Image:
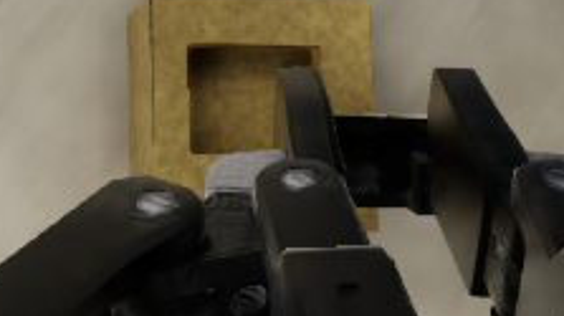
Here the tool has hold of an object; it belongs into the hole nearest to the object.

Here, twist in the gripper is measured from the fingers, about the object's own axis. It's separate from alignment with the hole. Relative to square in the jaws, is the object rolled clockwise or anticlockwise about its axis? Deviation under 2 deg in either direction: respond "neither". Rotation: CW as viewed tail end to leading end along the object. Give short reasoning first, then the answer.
Across its leading end, its midline runs from (299, 159) to (427, 160)
Square in the fingers, that would run from (299, 158) to (427, 160)
So it's rolled about 0°
So: neither

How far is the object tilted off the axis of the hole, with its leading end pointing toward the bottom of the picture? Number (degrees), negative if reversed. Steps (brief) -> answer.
Leading end at (363, 159)
10 mm back along its center line: (373, 170)
If it were straight, that would be at (386, 159)
The difference has a component of 9.9 px toward the bottom of the picture
At about 6.0 px/mm, that's 9.9 / 6.0 = 1.6 mm
Its tail end leans asin(1.6 / 10) = 9° that way, so its leading end points toward the top of the picture
So: -9

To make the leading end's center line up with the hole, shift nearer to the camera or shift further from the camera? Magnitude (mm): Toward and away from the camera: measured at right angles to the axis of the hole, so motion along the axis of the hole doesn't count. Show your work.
Leading end at (363, 159), hole at (257, 98)
Gap along the axis ≈ 14.0 mm
Pushed straight in, it lands at (335, 160)
Its miss has a component of 70.3 px further from the camera
Scale that way ≈ 5.03 px/mm
Offset = 70.3 / 5.03 = 14.0 mm
So: Nearer, 14.0 mm

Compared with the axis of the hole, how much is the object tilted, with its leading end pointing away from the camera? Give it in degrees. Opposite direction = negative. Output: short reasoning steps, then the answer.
Leading end at (363, 159)
10 mm back along its center line: (373, 170)
If it were straight, that would be at (386, 159)
The difference has a component of 12.6 px nearer to the camera
At about 5.59 px/mm, that's 12.6 / 5.59 = 2.3 mm
Its tail end leans asin(2.3 / 10) = 13° that way, so its leading end points further from the camera
So: 13
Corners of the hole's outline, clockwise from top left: (187, 43), (322, 43), (325, 151), (190, 154)
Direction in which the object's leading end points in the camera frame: [-0.02, -0.12, 0.99]
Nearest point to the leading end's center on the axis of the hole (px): (279, 92)
